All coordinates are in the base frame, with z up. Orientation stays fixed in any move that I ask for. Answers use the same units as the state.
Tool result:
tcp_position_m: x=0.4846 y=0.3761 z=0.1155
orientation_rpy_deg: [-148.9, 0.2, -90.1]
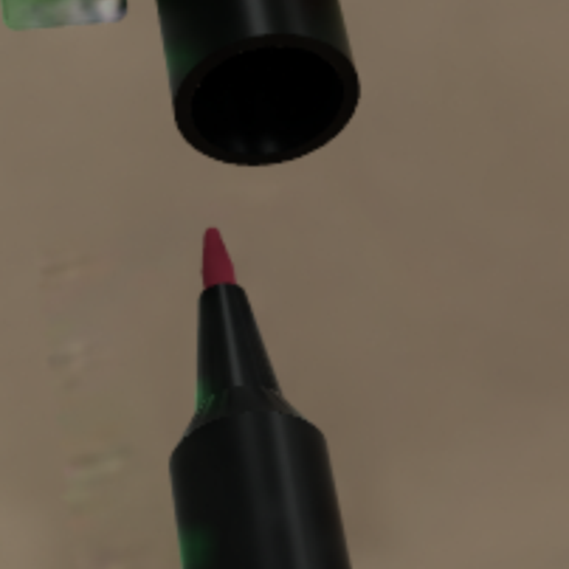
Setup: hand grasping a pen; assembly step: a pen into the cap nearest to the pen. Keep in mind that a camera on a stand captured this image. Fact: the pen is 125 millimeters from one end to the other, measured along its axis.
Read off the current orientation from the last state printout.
[-148.9, 0.2, -90.1]
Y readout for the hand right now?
0.3761
